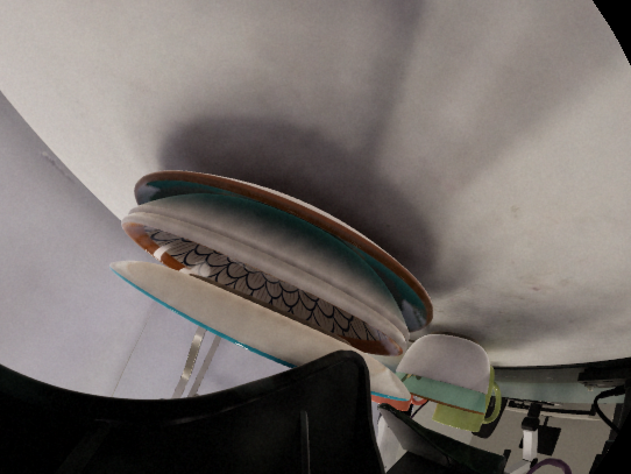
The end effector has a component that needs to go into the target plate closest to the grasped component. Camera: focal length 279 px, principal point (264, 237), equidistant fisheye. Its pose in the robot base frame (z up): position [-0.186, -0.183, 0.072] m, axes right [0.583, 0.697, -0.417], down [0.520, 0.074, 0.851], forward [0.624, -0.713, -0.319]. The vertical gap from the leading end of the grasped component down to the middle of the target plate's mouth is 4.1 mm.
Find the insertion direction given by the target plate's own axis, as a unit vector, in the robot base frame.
[0.00, 0.00, -1.00]

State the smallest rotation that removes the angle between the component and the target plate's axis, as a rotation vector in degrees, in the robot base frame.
[0, -1, 0]

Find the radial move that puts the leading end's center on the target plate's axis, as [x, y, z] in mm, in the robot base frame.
[-6.0, -8.3, 0.0]

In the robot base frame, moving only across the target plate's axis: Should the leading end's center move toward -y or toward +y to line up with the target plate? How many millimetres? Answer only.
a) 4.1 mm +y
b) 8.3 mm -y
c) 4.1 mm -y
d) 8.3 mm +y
b

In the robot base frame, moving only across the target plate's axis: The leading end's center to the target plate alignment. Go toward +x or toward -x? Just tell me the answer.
-x

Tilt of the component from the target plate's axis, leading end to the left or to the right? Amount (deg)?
Left, 1 degree
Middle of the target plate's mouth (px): (257, 302)
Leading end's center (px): (268, 313)
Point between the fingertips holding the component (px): (325, 354)
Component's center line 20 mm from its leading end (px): (255, 340)
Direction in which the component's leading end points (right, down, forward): [0.41, -0.86, 0.32]
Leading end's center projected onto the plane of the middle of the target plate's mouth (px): (270, 308)
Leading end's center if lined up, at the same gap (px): (254, 307)
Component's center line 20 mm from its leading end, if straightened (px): (255, 340)
